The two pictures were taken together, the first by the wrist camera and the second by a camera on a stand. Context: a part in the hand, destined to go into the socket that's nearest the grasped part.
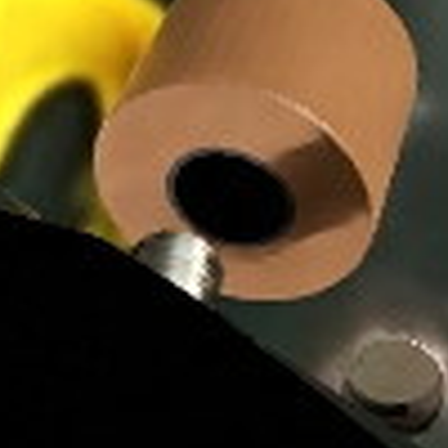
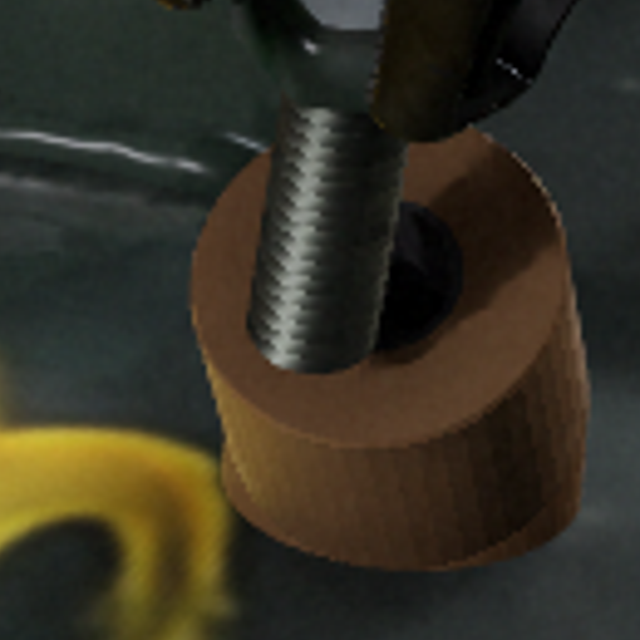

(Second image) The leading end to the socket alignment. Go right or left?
Right
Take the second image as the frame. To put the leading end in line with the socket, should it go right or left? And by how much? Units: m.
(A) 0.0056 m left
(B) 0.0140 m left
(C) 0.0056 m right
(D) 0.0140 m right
C
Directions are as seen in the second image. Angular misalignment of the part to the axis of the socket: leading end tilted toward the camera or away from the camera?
Toward
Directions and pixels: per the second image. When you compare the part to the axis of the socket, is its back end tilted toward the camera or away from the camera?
Away
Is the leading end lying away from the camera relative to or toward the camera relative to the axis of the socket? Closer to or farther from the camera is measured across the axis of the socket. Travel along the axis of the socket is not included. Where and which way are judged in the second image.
Toward
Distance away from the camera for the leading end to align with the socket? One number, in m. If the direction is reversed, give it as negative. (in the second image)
0.0055
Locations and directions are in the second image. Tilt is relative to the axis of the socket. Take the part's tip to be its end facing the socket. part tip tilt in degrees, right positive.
-16
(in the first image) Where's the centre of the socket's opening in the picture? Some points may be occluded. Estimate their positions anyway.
[230, 199]
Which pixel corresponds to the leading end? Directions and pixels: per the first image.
[173, 269]
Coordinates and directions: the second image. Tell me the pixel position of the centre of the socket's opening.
[377, 274]
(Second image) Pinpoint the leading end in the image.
[310, 334]
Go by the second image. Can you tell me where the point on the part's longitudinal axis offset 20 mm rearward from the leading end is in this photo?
[343, 133]
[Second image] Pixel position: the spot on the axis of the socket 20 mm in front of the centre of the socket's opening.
[347, 142]
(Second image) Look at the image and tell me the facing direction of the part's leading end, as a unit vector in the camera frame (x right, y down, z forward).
[-0.06, 0.65, 0.76]
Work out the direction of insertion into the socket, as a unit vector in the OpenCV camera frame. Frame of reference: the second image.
[0.18, 0.41, 0.90]
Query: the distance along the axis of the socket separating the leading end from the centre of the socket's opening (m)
0.0041 m
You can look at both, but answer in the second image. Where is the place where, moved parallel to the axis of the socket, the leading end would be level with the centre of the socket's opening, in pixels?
[316, 359]
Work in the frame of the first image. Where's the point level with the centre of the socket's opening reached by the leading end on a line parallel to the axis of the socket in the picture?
[187, 240]
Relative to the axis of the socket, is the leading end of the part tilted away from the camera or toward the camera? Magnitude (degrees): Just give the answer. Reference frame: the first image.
Away, 20 degrees
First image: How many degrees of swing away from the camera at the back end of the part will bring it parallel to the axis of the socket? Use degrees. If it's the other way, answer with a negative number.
20
